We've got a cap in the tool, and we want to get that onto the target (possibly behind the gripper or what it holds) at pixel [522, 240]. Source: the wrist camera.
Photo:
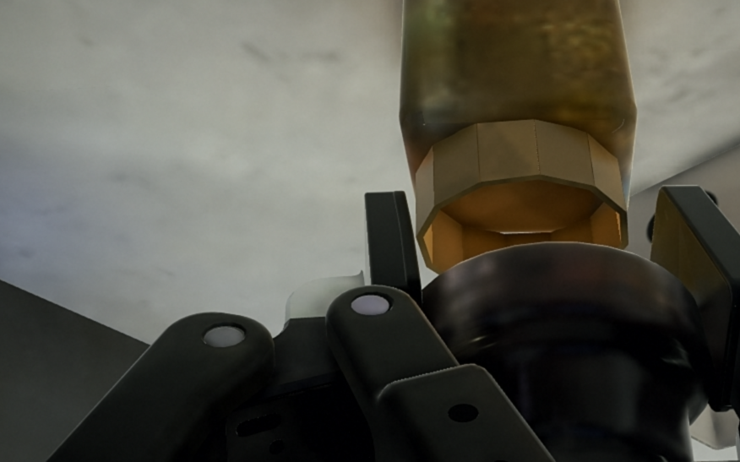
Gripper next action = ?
Swing the cap's back end 7° further from the camera, pivoting on its leading end. Move the cap 2.7 mm to the left and 11.2 mm further from the camera. Then slide it straight on.
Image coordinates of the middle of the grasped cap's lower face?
[546, 323]
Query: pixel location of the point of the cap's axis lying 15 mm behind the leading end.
[555, 405]
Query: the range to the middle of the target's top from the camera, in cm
18.0 cm
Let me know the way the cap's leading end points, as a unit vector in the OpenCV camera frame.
[0.03, -0.71, 0.70]
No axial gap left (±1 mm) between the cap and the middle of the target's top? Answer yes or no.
no
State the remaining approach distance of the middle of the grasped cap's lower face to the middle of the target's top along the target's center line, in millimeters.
24.1 mm
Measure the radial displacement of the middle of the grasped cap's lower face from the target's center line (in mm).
11.5
